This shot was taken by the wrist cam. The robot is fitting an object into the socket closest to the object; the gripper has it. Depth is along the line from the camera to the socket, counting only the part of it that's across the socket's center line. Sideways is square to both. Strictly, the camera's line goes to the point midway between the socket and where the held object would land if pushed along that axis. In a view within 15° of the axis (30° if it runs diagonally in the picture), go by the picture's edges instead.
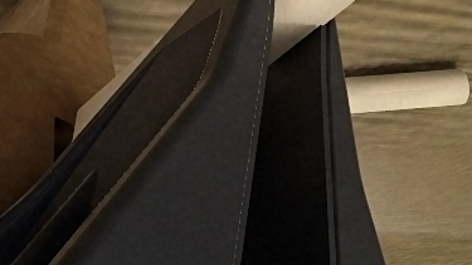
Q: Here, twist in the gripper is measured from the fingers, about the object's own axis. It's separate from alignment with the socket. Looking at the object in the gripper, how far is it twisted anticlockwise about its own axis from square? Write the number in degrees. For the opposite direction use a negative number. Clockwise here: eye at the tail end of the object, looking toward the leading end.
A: -1
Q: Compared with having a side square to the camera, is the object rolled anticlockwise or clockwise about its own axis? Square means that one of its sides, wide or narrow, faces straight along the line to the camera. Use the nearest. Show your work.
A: Across its leading end, its midline runs from [73, 131] to [122, 163]
Square to the camera, that would run from [77, 123] to [118, 172]
So it's rolled about 28° anticlockwise
=> Anticlockwise
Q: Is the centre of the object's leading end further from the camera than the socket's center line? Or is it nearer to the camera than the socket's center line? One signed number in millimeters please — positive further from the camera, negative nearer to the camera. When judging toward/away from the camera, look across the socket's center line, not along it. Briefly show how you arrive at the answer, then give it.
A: Leading end at [98, 147], socket at [83, 157]
Gap along the axis ≈ 2.3 mm
Pushed straight in, it lands at [89, 155]
Its miss has a component of 5.6 px further from the camera
Scale that way ≈ 3.69 px/mm
Offset = 5.6 / 3.69 = 1.5 mm
=> 1.5
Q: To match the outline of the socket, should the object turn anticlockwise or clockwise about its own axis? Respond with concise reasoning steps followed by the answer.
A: Across its leading end, its midline runs from [73, 131] to [122, 163]
Matched to the socket, that would run from [72, 134] to [122, 160]
So it's rolled about 8° clockwise
=> Anticlockwise
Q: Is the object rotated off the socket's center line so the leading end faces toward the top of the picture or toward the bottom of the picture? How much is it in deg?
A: 1° up
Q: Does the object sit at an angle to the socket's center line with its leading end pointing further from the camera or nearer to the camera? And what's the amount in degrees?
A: 1° nearer
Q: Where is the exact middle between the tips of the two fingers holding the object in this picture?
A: [268, 3]
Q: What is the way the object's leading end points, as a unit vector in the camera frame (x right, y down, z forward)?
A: [-0.68, 0.58, 0.43]
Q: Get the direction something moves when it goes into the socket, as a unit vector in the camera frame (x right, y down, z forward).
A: [-0.67, 0.59, 0.44]
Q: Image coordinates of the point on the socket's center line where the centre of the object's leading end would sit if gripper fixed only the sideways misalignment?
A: [92, 149]
